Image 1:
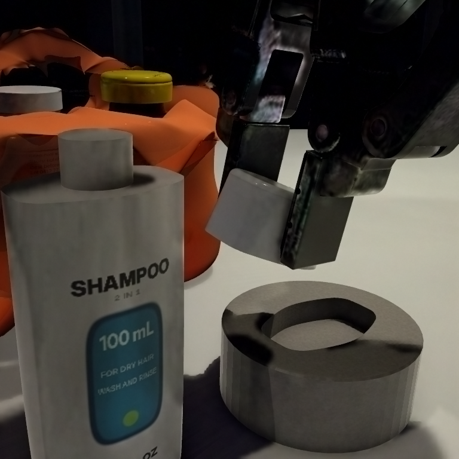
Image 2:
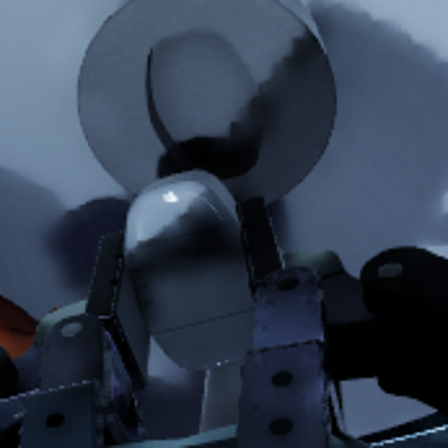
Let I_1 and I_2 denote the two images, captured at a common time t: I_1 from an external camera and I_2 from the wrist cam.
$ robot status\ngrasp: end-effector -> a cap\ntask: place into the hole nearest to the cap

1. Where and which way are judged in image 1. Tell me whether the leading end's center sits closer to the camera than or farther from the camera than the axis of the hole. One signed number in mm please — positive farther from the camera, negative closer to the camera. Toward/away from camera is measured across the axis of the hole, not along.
-14.8
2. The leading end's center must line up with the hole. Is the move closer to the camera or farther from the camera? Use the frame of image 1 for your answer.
Farther
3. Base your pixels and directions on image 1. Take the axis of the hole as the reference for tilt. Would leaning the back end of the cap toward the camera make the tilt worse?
No
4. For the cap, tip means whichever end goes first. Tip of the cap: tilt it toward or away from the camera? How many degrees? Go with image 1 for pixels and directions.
Away, 13°
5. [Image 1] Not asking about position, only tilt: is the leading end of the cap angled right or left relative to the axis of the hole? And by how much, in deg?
20° left
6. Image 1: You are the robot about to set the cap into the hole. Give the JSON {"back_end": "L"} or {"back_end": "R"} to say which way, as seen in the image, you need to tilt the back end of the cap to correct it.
{"back_end": "L"}
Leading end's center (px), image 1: (262,249)
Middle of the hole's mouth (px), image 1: (320,321)
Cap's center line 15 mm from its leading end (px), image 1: (280,209)
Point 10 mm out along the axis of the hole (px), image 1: (322,298)
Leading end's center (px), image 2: (199,257)
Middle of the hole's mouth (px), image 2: (204,109)
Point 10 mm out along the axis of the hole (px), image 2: (202,124)
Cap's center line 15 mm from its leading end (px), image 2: (194,272)
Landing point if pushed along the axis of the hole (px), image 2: (207,189)
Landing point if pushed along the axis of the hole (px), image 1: (257,335)
